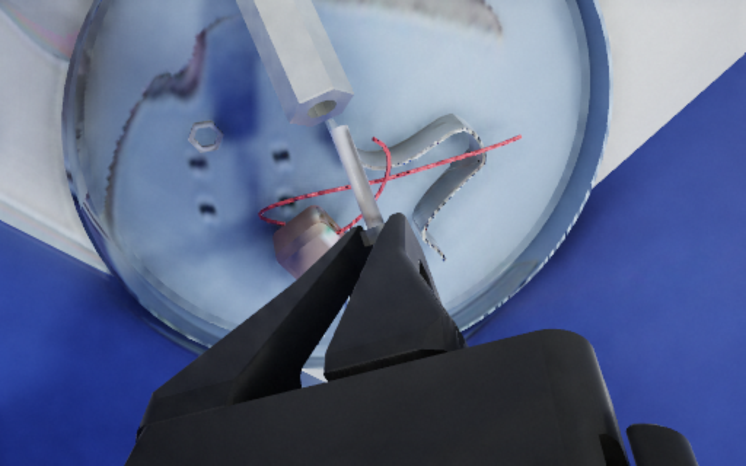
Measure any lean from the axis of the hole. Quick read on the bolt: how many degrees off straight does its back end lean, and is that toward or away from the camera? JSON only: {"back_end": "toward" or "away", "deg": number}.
{"back_end": "away", "deg": 13}
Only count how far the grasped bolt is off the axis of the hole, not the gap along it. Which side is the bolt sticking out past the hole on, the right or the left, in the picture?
right
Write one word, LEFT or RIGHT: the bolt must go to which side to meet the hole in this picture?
LEFT
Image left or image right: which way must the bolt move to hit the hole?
Image left
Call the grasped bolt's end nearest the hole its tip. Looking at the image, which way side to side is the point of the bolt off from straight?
Right
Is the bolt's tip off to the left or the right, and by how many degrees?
The right, 3°
